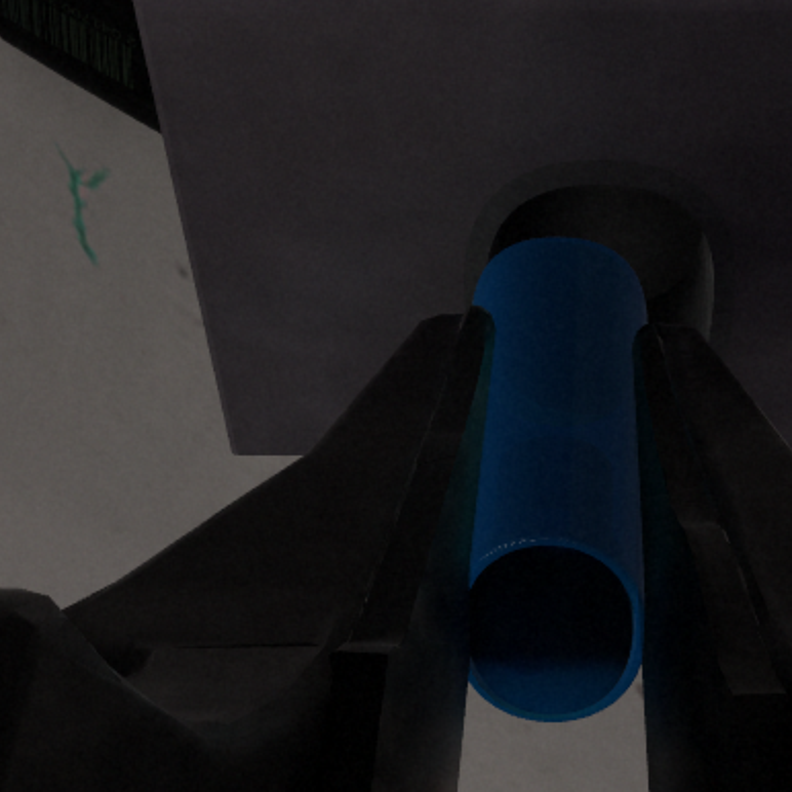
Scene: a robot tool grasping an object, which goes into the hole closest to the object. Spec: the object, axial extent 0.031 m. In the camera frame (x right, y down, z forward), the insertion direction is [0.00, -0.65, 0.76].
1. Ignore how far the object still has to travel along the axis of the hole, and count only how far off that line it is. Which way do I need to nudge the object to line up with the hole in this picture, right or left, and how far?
Right, 3.7 mm

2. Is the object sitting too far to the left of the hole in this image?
Yes

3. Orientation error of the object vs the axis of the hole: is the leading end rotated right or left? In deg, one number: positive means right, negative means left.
+0.3

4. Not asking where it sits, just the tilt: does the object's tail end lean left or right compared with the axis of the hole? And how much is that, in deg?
Left, 0.3°

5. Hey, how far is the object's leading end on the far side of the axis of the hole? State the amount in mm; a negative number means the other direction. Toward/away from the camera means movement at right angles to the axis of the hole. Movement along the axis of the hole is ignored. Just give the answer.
-4.0

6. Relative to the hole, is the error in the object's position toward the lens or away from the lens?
Toward the lens

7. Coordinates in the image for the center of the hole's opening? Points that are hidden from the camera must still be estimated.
(599, 306)

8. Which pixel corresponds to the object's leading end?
(559, 338)

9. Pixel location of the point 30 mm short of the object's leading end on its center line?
(549, 628)

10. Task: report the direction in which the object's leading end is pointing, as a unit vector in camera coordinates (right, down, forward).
[0.00, -0.64, 0.77]

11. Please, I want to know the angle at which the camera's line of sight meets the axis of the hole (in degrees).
48.1°

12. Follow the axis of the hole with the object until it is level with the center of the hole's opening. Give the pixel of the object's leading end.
(561, 277)

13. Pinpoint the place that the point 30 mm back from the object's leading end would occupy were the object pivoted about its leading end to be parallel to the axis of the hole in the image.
(551, 629)
